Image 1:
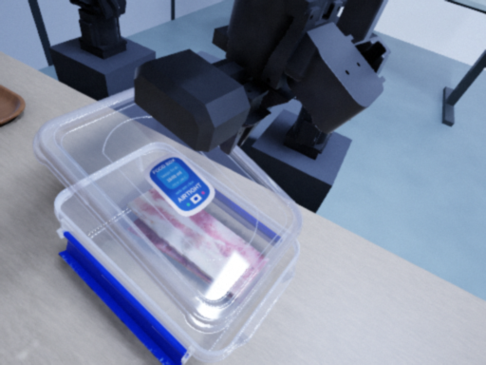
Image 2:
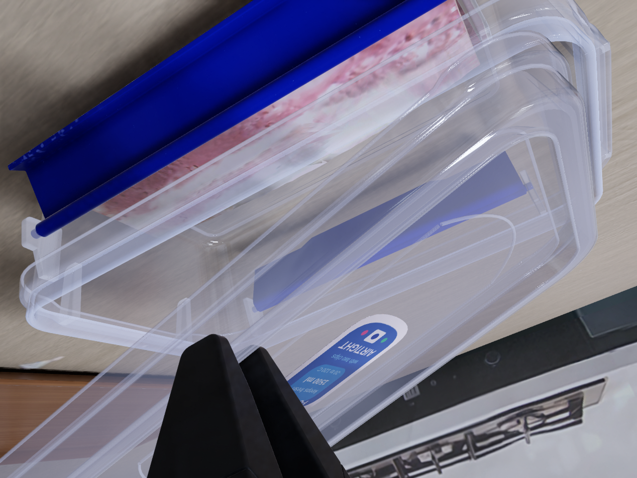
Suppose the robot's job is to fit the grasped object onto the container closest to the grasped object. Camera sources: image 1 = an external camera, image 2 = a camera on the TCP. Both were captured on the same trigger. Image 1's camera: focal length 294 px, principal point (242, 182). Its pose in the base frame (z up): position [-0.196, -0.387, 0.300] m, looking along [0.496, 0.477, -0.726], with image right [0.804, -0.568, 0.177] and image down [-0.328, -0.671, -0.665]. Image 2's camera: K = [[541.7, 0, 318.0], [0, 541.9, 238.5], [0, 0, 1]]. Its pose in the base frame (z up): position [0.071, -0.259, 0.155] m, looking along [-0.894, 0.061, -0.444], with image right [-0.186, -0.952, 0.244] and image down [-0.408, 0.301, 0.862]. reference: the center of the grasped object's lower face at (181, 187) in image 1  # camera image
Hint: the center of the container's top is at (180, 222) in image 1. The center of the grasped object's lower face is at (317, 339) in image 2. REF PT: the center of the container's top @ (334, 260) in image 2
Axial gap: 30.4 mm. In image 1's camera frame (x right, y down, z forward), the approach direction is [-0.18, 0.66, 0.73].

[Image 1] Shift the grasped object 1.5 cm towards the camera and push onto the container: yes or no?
No. Swing the grasped object's rear end 11.2 degrees left and 11.0 degrees away from the camera, pivoting on its leading end. Then make that move, and slide it straight on.
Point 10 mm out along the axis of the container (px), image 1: (180, 215)
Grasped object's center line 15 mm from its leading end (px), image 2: (337, 376)
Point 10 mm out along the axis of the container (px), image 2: (341, 283)
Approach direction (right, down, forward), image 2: [-0.24, -0.86, 0.44]
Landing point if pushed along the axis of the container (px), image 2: (297, 263)
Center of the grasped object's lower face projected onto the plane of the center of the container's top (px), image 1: (181, 208)
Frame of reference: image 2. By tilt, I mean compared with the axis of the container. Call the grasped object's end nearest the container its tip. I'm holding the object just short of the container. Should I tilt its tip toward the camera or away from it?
Toward the camera.
